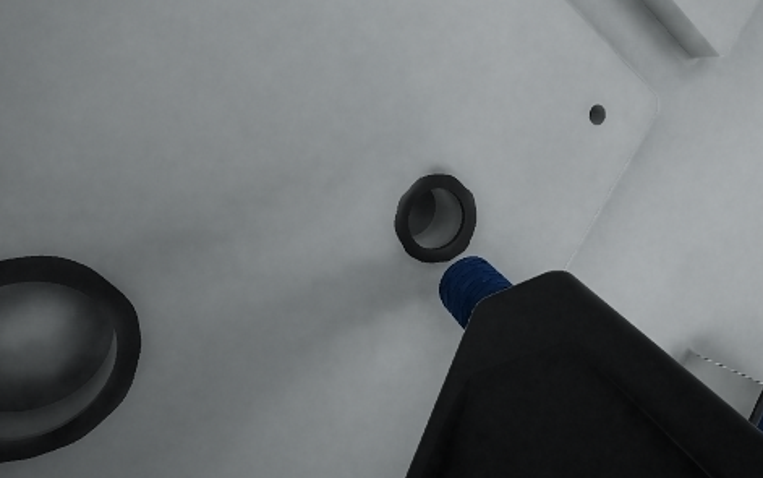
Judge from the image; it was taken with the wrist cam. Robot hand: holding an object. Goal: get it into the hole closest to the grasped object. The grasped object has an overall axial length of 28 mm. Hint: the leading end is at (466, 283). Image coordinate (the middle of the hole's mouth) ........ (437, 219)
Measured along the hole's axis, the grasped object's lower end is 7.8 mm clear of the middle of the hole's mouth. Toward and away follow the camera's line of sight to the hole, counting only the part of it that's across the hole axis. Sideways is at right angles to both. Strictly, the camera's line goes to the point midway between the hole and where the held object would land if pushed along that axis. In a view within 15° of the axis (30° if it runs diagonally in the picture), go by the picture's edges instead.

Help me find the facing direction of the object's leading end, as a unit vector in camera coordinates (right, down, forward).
[-0.46, -0.18, 0.87]
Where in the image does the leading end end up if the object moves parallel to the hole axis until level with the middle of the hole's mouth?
(441, 271)
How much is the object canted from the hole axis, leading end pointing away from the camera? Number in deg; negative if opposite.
2
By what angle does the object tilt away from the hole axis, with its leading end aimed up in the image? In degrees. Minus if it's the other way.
8
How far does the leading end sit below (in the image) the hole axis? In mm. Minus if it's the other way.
6
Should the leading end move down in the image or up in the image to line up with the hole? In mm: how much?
6 mm up
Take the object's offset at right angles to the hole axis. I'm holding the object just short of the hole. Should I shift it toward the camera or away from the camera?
I should shift it toward the camera.
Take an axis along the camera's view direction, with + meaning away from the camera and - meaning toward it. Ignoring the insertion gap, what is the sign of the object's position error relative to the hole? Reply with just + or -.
+
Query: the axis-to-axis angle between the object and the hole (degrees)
8
